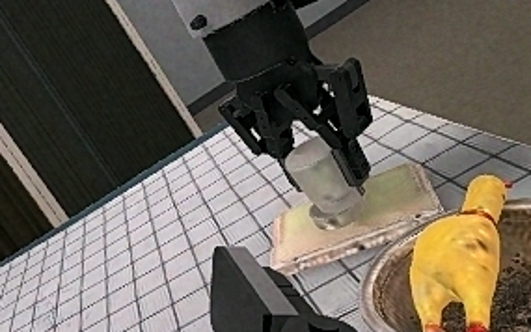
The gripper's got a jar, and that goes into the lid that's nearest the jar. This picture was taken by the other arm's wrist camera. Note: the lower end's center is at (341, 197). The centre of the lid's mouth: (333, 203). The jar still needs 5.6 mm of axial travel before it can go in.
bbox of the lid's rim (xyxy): [310, 188, 357, 217]
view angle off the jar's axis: 60°
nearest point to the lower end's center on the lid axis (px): (330, 198)
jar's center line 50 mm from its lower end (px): (311, 154)

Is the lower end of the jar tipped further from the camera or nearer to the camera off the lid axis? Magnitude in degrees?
further, 3°

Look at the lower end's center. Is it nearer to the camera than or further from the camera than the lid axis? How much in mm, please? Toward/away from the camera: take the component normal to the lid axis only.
Unclear from this view: probably between 20.0 mm nearer and 5.0 mm nearer. I'd look again from closer, or from another side.
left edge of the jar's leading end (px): (319, 209)
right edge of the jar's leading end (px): (364, 185)

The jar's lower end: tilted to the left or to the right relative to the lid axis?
right

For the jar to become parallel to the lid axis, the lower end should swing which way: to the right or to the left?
left
